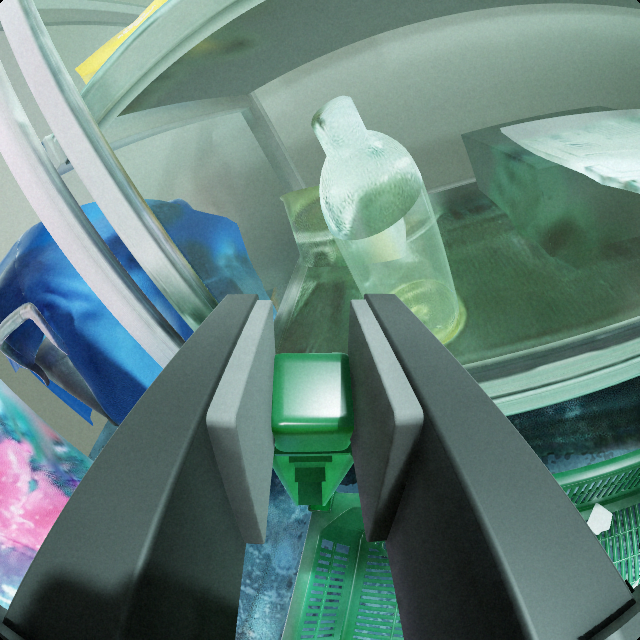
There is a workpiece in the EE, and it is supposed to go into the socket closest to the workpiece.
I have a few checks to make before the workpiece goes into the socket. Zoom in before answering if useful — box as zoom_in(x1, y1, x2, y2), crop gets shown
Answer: zoom_in(230, 410, 360, 540)
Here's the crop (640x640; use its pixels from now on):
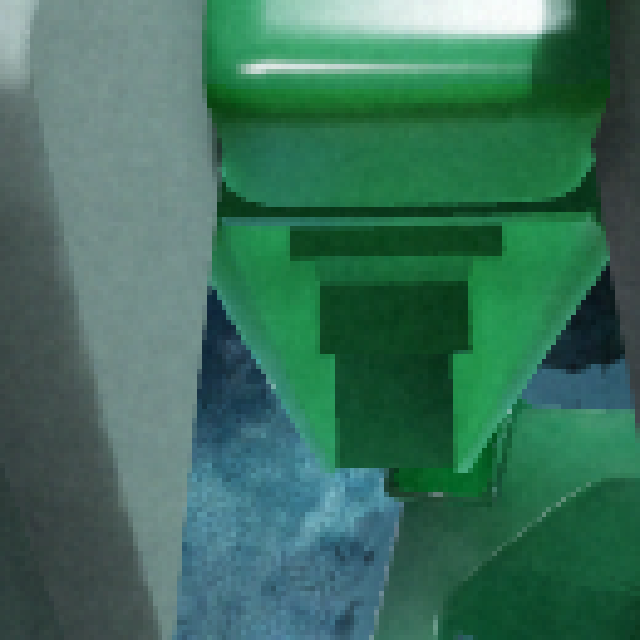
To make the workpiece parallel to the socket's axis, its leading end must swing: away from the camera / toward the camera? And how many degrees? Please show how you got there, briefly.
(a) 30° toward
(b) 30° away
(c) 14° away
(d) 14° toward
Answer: Leading end at (393, 418)
50 mm back along its center line: (394, 379)
If it were straight, that would be at (224, 301)
The difference has a component of 150.4 px toward the camera
At about 6.01 px/mm, that's 150.4 / 6.01 = 25.0 mm
Its rear end leans asin(25.0 / 50) = 30° that way, so its leading end points away from the camera
So: a
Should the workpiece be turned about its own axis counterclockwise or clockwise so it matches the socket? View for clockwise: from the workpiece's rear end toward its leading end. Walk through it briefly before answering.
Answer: Across its leading end, its midline runs from (340, 418) to (447, 417)
Matched to the socket, that would run from (341, 409) to (446, 426)
So it's rolled about 11° counterclockwise
So: clockwise
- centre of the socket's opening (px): (447, 442)
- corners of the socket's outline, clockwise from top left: (410, 391), (505, 395), (485, 495), (388, 487)
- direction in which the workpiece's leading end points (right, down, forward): [-0.03, 0.62, 0.78]
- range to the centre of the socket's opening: 27.0 cm
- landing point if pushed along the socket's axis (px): (444, 451)
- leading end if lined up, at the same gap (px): (396, 409)
